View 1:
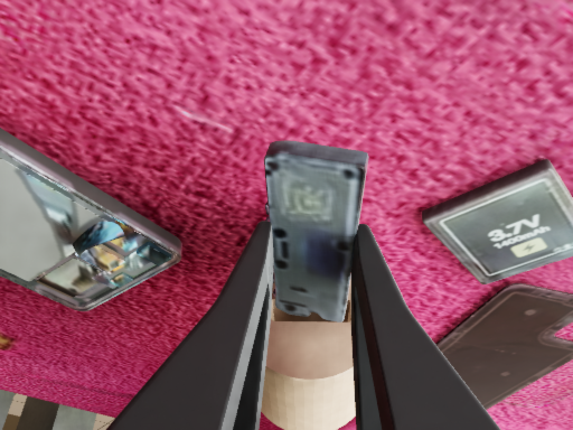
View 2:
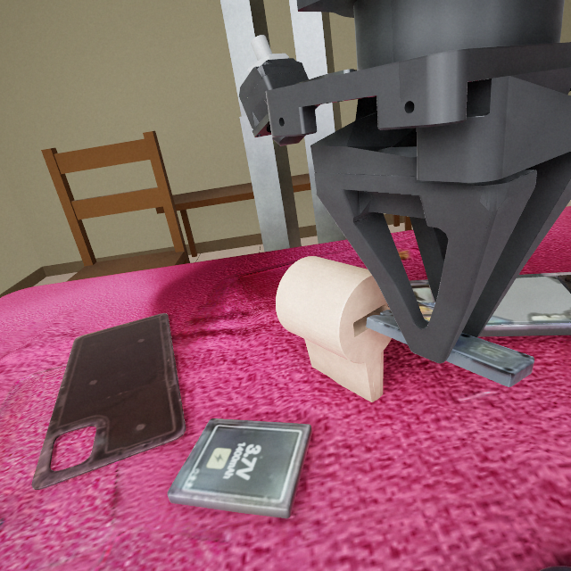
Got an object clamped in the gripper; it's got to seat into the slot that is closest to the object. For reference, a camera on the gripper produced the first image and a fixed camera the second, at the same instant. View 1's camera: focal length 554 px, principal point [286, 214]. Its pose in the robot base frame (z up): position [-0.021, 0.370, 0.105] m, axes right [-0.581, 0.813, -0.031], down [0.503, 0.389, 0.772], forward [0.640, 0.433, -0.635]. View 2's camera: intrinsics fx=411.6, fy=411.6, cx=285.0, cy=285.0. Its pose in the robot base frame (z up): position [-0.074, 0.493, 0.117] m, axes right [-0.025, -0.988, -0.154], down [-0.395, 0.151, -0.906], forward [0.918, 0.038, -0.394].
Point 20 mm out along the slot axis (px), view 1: [309, 274]
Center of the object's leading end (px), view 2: [377, 316]
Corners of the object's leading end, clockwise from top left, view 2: [365, 315], [390, 308], [389, 317], [364, 325]
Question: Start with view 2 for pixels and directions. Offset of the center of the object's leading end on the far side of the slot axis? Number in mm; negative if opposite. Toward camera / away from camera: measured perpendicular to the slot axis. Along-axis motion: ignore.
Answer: -2.1
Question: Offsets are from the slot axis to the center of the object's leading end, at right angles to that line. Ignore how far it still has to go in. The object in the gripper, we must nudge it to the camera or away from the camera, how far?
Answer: Away from the camera, 2.1 mm.
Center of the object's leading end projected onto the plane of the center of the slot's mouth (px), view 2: [370, 314]
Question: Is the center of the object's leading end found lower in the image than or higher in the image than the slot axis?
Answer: Higher
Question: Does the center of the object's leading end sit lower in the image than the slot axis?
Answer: No
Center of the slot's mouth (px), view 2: [371, 319]
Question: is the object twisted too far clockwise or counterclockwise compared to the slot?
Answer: clockwise
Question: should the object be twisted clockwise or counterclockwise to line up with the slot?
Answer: counterclockwise
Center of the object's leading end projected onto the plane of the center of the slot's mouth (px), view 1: [310, 319]
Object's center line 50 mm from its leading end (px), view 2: [481, 355]
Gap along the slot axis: 4.1 mm
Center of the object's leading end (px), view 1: [310, 312]
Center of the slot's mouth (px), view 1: [309, 310]
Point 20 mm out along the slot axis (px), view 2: [406, 332]
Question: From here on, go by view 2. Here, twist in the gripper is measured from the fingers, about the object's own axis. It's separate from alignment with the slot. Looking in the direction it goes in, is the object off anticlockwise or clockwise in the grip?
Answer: clockwise
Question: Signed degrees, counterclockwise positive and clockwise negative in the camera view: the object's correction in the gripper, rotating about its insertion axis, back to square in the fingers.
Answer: 11°
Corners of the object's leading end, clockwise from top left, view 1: [282, 299], [341, 312], [338, 325], [279, 312]
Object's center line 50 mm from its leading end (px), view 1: [312, 201]
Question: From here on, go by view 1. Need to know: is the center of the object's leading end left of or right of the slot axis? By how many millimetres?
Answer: Right, 0.3 mm
